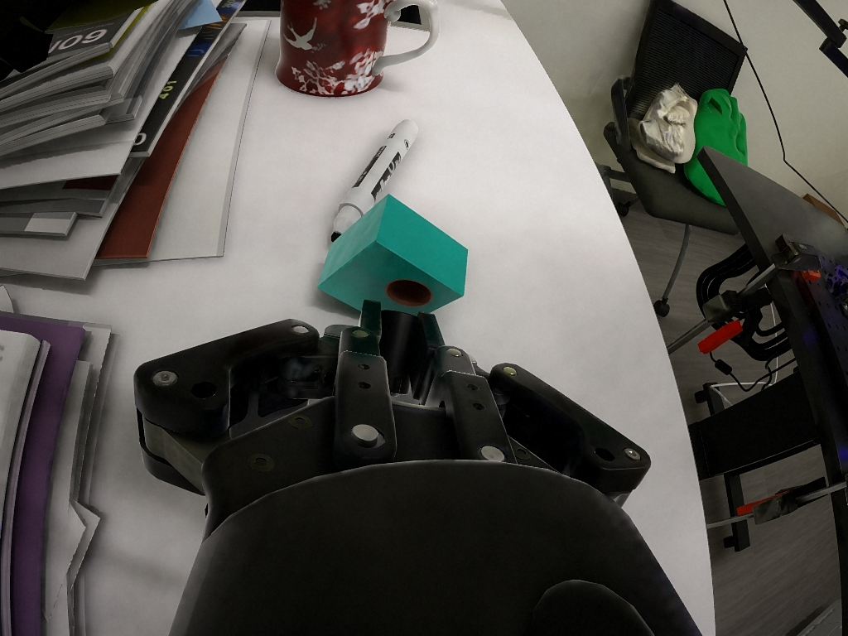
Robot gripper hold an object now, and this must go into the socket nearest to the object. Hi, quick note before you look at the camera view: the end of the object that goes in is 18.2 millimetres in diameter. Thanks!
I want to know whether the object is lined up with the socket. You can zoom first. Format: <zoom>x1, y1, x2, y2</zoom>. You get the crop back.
<zoom>310, 250, 470, 410</zoom>
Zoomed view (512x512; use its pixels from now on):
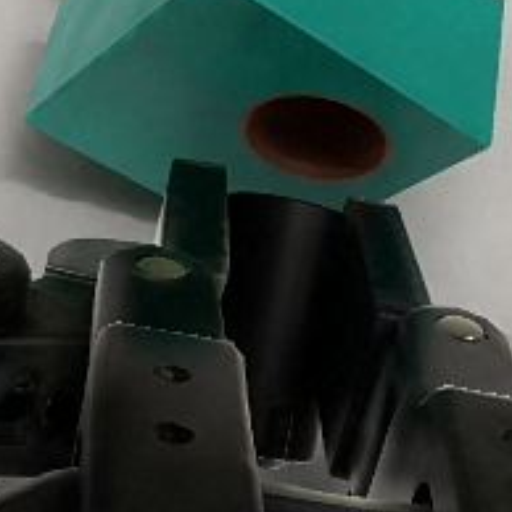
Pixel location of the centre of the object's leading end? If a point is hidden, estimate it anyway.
(288, 205)
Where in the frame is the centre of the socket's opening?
(315, 139)
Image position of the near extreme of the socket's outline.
(323, 97)
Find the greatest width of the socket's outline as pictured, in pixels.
144 px
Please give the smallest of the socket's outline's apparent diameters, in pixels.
80 px
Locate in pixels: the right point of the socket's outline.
(386, 152)
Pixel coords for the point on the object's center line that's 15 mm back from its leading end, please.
(267, 319)
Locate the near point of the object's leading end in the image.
(289, 196)
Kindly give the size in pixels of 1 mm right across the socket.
7.7
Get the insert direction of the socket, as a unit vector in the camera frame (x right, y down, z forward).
[0.13, -0.85, 0.51]
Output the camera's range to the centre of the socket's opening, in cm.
17.6 cm
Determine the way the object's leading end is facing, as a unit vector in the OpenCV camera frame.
[0.18, -0.97, 0.14]
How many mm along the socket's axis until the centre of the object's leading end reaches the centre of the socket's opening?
7.8 mm
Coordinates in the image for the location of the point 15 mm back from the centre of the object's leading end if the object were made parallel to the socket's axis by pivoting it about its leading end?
(269, 307)
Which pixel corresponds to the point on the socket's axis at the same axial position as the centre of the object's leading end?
(306, 189)
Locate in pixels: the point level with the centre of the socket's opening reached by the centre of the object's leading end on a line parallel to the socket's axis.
(297, 155)
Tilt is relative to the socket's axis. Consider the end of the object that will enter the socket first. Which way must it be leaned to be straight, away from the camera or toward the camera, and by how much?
Away from the camera, 23°
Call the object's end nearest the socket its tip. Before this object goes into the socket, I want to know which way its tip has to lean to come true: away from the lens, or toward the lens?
Away from the lens
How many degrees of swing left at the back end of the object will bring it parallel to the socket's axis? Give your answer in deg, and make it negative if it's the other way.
0
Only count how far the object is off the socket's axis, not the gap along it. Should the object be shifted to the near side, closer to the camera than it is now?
Yes
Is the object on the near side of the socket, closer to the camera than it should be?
No
